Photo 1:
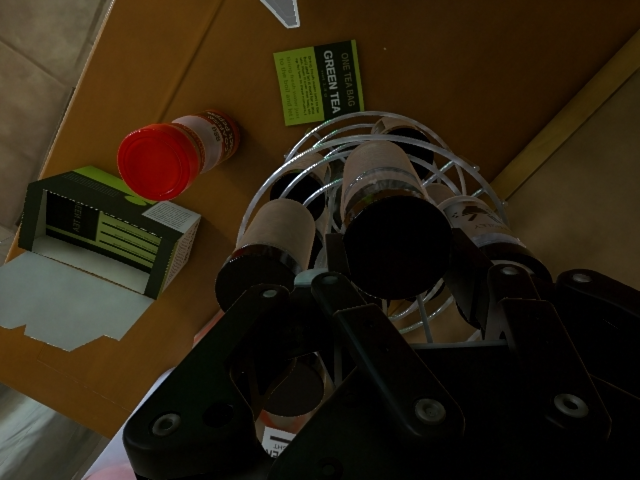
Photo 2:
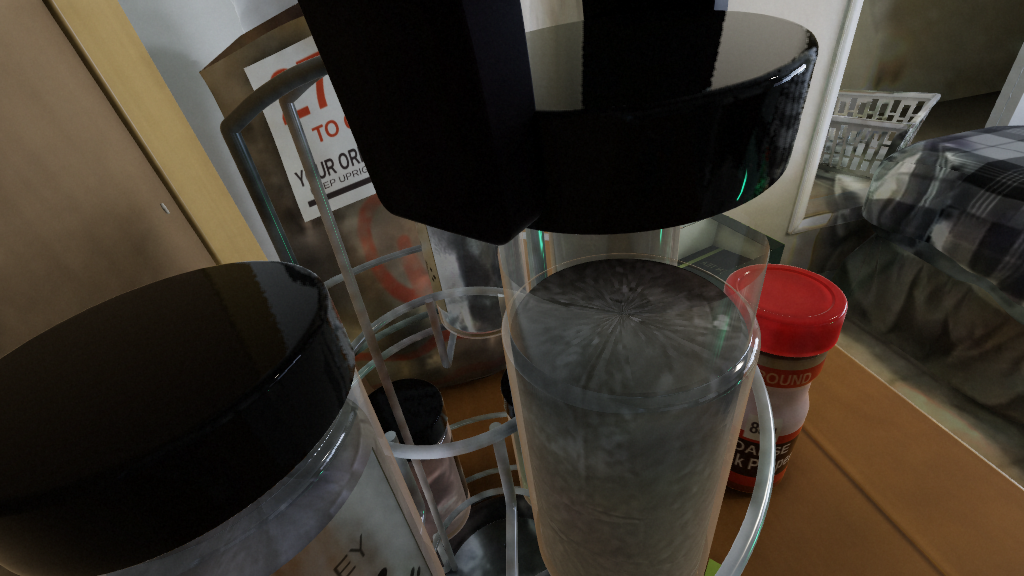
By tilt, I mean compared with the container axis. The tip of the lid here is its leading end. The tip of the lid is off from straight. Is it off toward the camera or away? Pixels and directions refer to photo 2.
away
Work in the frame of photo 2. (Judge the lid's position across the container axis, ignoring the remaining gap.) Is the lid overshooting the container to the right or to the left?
left
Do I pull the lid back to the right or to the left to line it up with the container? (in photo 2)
right
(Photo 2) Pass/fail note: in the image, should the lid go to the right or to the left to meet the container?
To the right
